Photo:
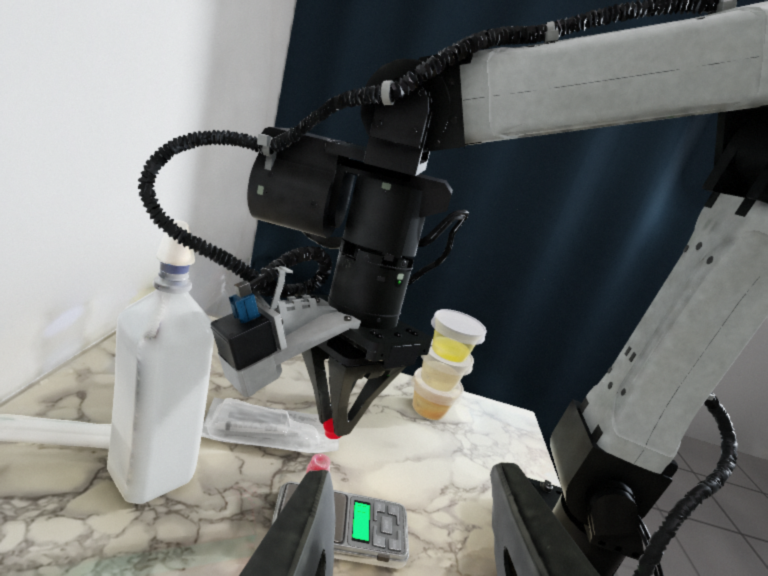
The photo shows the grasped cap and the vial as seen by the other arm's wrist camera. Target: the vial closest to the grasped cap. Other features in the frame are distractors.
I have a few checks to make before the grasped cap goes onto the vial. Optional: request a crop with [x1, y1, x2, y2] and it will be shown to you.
[280, 390, 380, 490]
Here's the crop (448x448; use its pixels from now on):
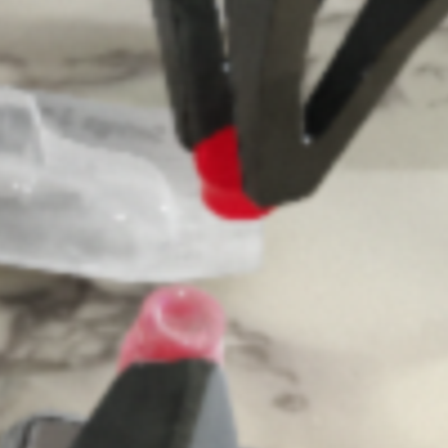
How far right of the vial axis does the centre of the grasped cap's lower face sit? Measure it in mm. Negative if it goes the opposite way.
4.3
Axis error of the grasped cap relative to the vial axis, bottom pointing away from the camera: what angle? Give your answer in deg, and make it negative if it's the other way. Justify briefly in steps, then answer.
Bottom at x=243, y=191
10 mm back along its center line: x=243, y=149
If it were straight, that would be at x=255, y=148
The difference has a component of 2.3 px towards the camera
At about 3.47 px/mm, that's 2.3 / 3.47 = 0.7 mm
Its top leans asin(0.7 / 10) = 4° that way, so its bottom points away from the camera
Answer: 4
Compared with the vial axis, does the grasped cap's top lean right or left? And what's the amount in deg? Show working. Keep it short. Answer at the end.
Bottom at x=243, y=191
10 mm back along its center line: x=243, y=149
If it were straight, that would be at x=255, y=148
The difference has a component of 12.2 px left
At about 5.41 px/mm, that's 12.2 / 5.41 = 2.3 mm
Its top leans asin(2.3 / 10) = 13° that way, so its bottom points right
Answer: left, 13 deg
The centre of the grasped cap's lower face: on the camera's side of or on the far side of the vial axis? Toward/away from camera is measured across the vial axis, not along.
far side
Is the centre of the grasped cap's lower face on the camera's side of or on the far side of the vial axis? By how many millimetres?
far side, 12.8 mm
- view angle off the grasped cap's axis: 49 deg
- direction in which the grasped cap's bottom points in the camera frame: [-0.04, 0.92, 0.40]
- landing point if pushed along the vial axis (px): x=220, y=272
